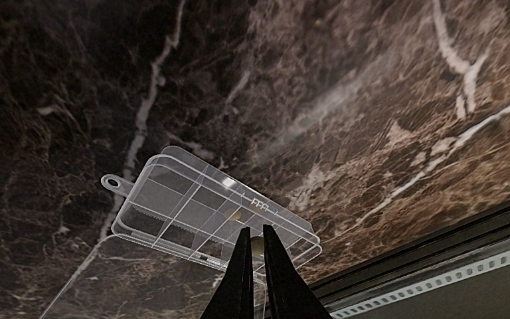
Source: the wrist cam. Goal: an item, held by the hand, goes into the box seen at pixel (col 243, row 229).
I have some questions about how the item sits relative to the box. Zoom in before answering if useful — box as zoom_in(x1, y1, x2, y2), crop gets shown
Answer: zoom_in(170, 120, 330, 280)
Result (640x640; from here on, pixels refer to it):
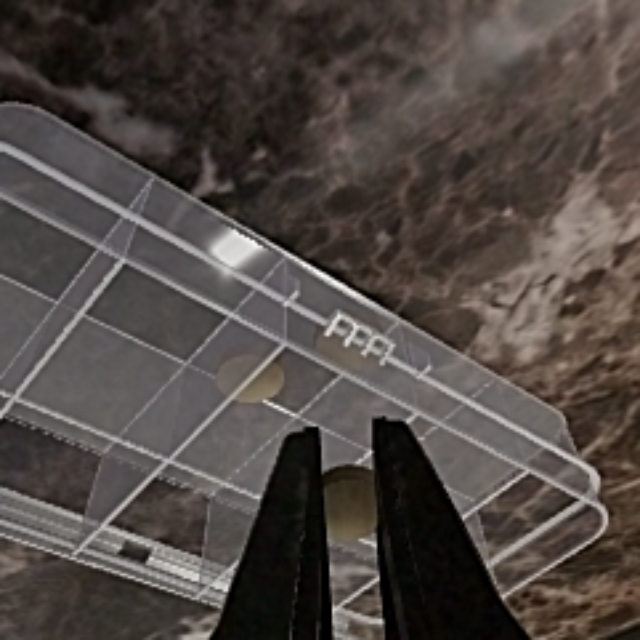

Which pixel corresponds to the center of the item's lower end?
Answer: (348, 487)

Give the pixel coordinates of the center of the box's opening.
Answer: (292, 436)

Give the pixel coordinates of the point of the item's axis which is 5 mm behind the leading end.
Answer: (349, 514)

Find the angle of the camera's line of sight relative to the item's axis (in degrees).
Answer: 45 degrees

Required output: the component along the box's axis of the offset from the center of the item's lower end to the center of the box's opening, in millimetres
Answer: 2.4 mm

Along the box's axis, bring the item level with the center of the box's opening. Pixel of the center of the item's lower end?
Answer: (346, 473)

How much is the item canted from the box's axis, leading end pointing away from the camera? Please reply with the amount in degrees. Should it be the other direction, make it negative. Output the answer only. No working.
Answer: +12

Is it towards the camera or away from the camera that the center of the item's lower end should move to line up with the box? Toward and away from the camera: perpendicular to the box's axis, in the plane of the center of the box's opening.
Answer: towards

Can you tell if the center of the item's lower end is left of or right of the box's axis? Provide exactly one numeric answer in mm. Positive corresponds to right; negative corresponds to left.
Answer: +8.4

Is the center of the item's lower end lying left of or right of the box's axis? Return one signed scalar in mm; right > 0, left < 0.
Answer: +8.4
